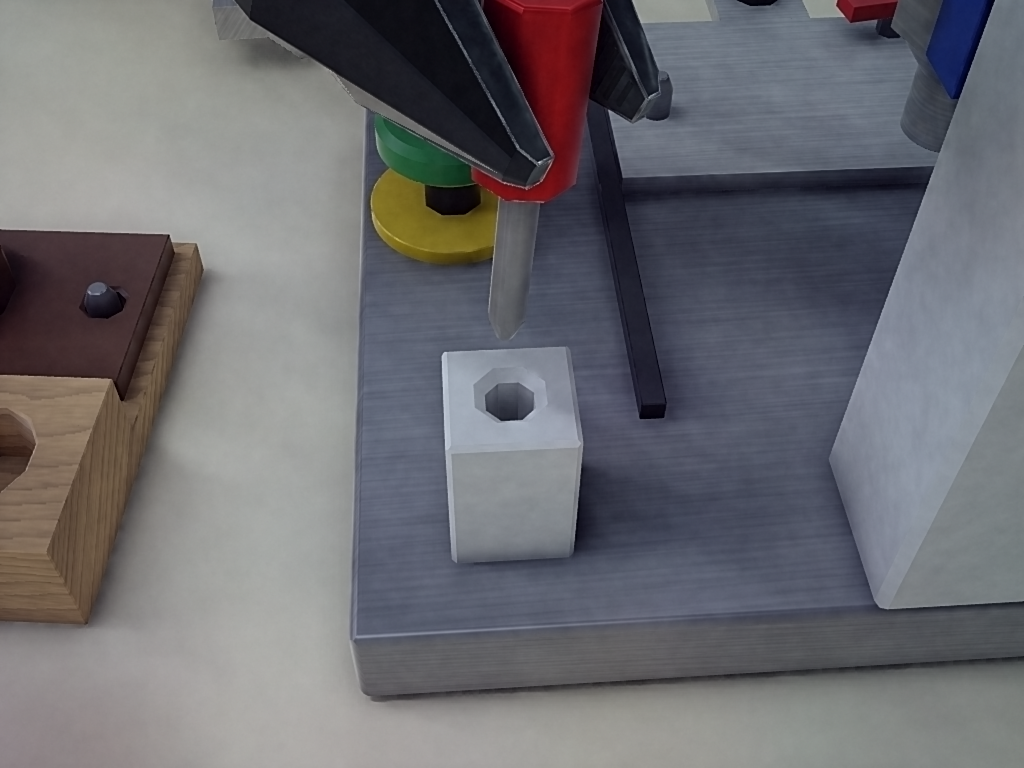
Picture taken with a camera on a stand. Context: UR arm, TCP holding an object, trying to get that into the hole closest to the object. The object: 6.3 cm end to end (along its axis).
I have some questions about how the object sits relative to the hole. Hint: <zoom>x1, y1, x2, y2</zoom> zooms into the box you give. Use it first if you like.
<zoom>330, 140, 680, 490</zoom>
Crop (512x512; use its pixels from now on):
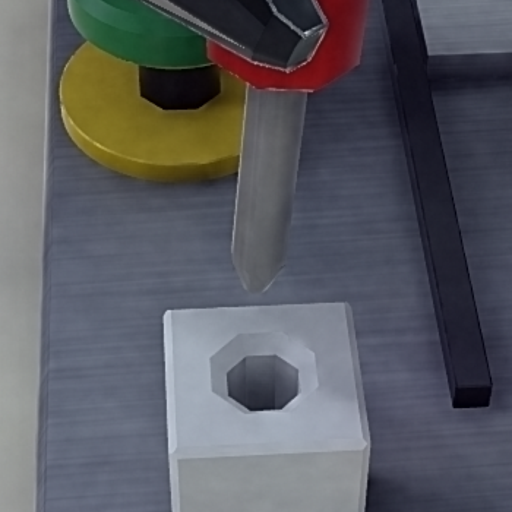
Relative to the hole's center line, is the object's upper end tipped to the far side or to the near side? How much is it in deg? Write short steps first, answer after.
Lower end at (255, 287)
20 mm back along its center line: (270, 151)
If it were straight, that would be at (255, 156)
The difference has a component of 5.2 px to the far side
At about 6.33 px/mm, that's 5.2 / 6.33 = 0.8 mm
Its upper end leans asin(0.8 / 20) = 2° that way, so its lower end points to the near side
So: Far side, 2°
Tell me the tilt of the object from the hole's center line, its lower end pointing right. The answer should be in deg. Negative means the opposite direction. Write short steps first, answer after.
Lower end at (255, 287)
20 mm back along its center line: (270, 151)
If it were straight, that would be at (255, 156)
The difference has a component of 14.3 px right
At about 9.47 px/mm, that's 14.3 / 9.47 = 1.5 mm
Its upper end leans asin(1.5 / 20) = 4° that way, so its lower end points left
So: -4
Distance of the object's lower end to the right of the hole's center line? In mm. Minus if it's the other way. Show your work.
Lower end at (255, 287), hole at (263, 372)
Gap along the axis ≈ 16.1 mm
Pushed straight in, it lands at (254, 378)
Its miss has a component of 9.0 px left
Scale that way ≈ 8.18 px/mm
Offset = 9.0 / 8.18 = 1.1 mm
So: -1.1
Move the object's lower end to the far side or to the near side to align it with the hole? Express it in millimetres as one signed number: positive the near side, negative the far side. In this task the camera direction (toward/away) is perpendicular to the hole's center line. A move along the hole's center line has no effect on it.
-1.0
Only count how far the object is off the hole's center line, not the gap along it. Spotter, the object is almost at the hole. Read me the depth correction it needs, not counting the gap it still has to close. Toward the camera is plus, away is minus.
-1.0 mm
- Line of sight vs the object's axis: 46°
